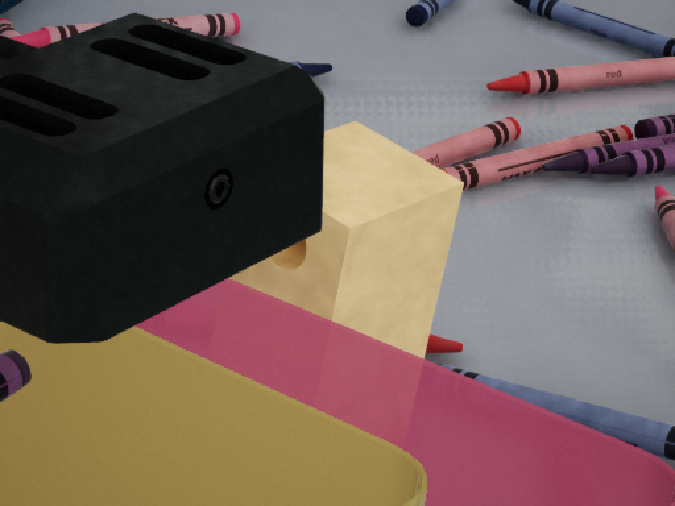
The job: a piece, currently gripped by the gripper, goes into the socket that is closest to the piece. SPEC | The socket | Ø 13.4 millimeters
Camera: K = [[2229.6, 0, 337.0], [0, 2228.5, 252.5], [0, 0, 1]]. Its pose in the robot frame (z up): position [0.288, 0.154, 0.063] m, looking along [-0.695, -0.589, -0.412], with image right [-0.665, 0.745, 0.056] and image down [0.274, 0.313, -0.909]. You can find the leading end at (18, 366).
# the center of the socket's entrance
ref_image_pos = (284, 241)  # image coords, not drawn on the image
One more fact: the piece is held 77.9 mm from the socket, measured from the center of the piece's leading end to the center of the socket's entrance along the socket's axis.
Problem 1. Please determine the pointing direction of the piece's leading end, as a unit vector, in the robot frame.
[-0.99, -0.05, 0.15]

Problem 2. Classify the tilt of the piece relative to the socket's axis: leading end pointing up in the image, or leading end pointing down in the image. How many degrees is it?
Up, 9°

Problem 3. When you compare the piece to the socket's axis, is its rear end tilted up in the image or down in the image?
Down

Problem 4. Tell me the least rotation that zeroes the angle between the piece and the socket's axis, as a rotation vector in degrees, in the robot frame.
[0, -9, -3]

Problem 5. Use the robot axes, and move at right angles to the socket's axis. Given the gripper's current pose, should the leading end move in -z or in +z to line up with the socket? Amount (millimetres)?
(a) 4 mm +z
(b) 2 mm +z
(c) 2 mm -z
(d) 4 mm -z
a

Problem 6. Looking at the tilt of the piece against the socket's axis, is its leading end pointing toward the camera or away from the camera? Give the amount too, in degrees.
Toward, 3°

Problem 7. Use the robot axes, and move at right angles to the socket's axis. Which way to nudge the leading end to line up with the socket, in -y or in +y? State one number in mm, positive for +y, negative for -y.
0

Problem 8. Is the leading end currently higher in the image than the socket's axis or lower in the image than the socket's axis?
Lower

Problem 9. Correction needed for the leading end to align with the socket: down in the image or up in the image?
Up

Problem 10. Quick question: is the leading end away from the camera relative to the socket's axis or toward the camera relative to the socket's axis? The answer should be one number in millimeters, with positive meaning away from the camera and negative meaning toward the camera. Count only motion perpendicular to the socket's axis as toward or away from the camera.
+2

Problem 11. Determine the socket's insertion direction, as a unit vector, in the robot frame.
[-1.00, 0.00, 0.00]
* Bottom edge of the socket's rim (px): (295, 269)
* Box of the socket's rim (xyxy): [262, 212, 306, 269]
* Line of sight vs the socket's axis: 47°
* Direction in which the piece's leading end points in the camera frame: [0.63, -0.42, 0.65]
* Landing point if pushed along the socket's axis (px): (284, 258)
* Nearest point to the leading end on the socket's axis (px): (17, 346)
